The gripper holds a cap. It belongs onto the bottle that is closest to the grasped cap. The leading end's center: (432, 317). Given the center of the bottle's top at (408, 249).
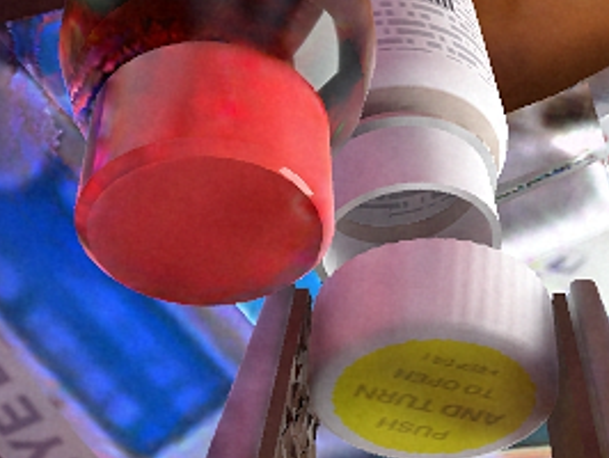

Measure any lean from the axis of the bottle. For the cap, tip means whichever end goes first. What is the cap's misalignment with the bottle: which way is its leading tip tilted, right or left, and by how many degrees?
Right, 7 degrees
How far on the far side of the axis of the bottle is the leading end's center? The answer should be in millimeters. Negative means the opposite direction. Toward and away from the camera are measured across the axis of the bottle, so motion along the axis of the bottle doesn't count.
2.6
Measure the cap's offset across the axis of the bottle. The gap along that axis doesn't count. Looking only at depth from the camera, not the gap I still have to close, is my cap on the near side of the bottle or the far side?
It's on the far side.
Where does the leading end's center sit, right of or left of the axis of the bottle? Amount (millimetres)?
right, 2.0 mm
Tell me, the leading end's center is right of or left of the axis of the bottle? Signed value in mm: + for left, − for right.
-2.0
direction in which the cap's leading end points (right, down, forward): [-0.01, -0.69, 0.72]
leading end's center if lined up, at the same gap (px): (418, 309)
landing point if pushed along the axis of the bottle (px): (422, 258)
